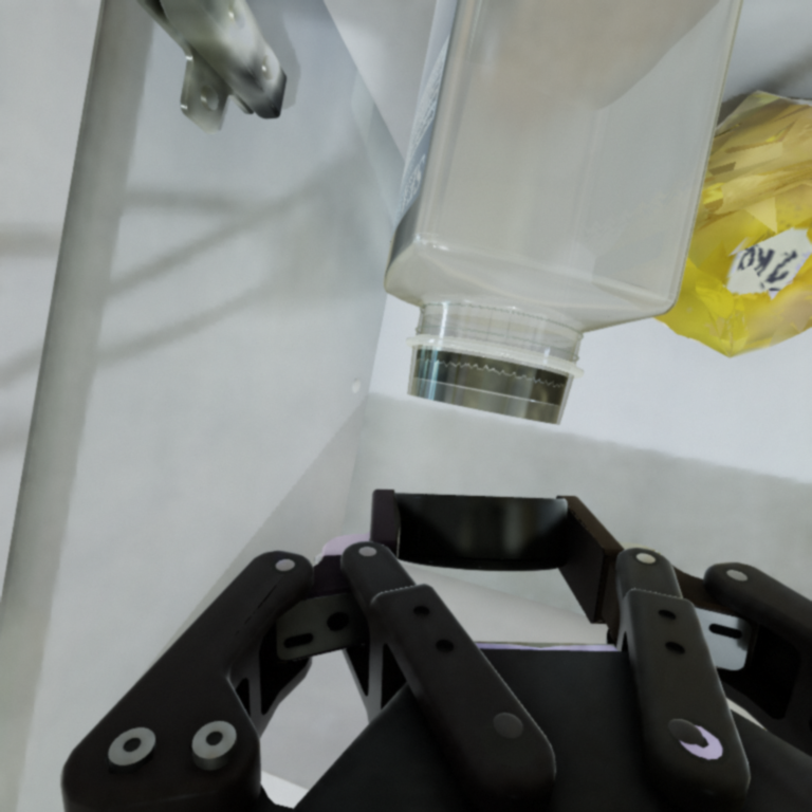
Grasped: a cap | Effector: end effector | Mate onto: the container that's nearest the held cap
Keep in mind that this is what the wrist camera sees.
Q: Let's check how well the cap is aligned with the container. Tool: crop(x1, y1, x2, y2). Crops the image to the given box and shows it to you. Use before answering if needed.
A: crop(380, 340, 660, 620)
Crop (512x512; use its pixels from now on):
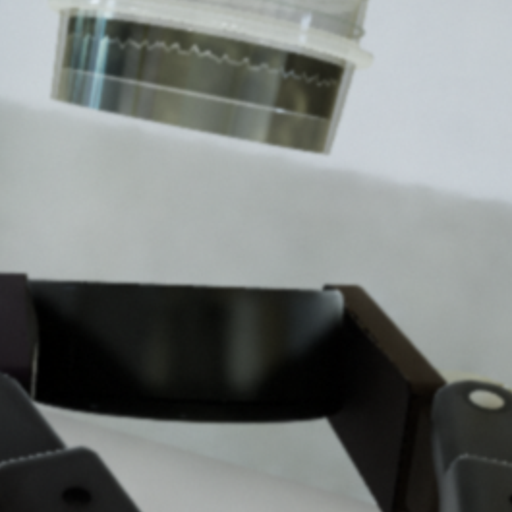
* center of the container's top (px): (186, 125)
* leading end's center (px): (178, 284)
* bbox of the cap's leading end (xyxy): [22, 279, 342, 290]
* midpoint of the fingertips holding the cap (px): (170, 323)
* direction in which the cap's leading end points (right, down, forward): [0.04, -0.98, 0.17]
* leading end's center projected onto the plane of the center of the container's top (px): (209, 130)

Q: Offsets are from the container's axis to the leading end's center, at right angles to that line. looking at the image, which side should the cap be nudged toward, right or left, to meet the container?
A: left

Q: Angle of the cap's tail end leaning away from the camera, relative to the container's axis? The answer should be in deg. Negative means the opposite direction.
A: -10.8
